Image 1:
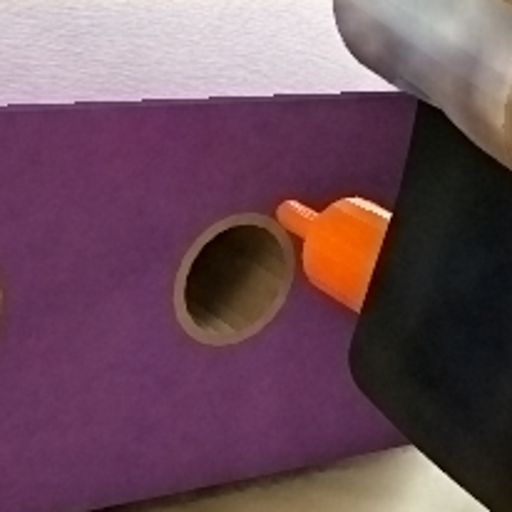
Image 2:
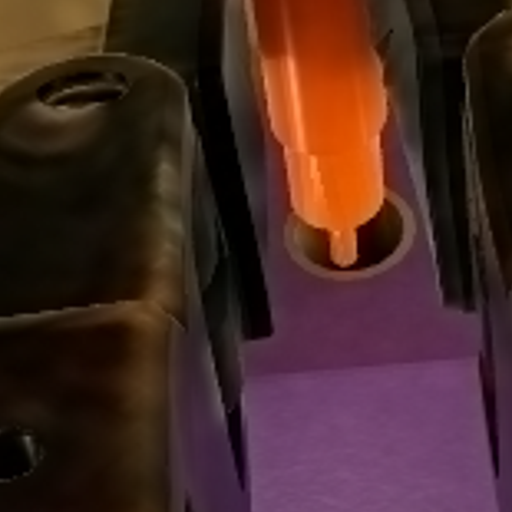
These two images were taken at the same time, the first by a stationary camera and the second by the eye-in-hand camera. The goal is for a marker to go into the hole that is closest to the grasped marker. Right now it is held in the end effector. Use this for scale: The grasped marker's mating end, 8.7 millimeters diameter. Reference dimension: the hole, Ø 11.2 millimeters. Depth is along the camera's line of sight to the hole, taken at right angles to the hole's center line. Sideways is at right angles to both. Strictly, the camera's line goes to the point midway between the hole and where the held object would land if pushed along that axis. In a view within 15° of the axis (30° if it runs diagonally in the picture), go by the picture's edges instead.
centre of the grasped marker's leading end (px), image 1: (282, 209)
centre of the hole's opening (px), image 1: (235, 279)
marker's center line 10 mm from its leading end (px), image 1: (349, 246)
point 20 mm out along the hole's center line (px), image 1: (365, 365)
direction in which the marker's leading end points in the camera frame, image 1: [-0.60, -0.33, 0.73]
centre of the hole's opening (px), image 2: (349, 229)
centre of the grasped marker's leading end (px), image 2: (345, 262)
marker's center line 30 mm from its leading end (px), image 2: (311, 30)
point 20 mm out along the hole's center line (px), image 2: (328, 86)
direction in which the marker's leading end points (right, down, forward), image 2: [0.15, 0.76, 0.63]
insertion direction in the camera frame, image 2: [0.15, 0.77, 0.62]
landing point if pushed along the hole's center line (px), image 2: (350, 296)
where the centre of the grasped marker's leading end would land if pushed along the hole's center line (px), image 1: (251, 191)
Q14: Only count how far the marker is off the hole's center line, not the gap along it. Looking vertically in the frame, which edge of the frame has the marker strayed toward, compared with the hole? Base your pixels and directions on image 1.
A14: The top edge
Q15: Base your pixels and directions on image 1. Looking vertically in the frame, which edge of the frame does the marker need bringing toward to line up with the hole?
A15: The bottom edge
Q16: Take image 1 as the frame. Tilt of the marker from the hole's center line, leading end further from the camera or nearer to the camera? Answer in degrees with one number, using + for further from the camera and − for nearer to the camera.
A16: 1
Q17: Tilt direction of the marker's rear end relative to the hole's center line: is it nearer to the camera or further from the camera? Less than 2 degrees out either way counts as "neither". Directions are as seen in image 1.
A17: neither
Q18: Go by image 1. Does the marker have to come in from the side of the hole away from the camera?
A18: No
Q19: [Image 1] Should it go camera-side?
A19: No.
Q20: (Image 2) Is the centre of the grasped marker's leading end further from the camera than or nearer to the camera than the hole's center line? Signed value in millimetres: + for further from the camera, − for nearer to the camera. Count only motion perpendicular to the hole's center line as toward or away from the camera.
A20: -9
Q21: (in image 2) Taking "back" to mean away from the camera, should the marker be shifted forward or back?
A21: back
